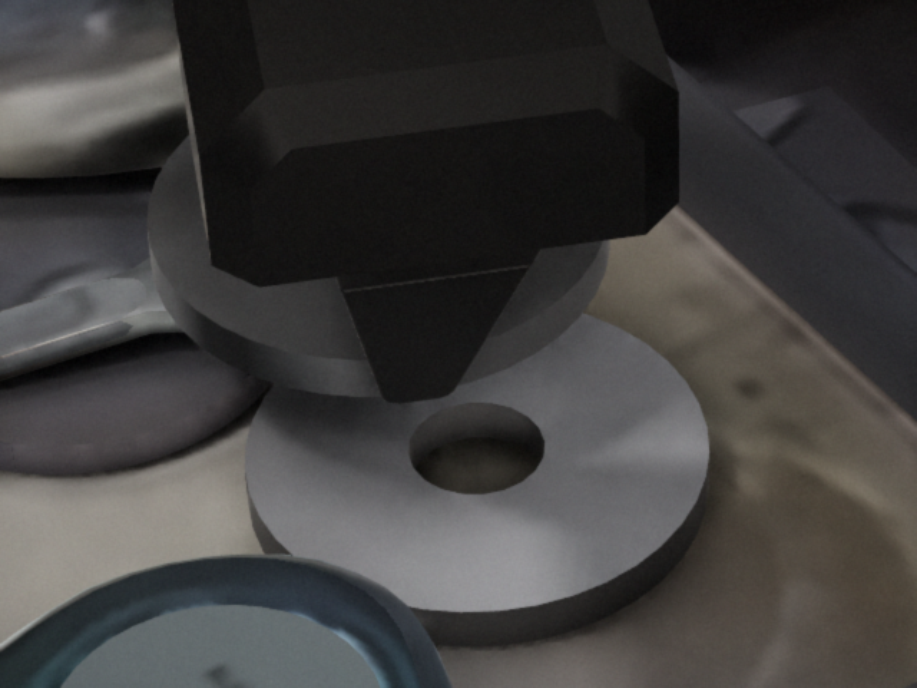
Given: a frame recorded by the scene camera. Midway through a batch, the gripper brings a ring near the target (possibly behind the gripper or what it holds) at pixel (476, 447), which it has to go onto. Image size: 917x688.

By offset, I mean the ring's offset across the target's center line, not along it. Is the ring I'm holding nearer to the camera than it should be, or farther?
It's farther than it should be.

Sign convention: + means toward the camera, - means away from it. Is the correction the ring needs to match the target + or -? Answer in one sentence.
The correction is +.

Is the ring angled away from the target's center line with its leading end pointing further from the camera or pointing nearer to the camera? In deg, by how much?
1° further
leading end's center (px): [380, 243]
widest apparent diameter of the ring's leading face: 457 px
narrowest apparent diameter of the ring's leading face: 292 px
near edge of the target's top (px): [487, 613]
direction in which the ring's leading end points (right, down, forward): [0.03, 0.75, 0.66]
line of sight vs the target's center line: 48°
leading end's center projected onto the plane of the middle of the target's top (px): [386, 341]
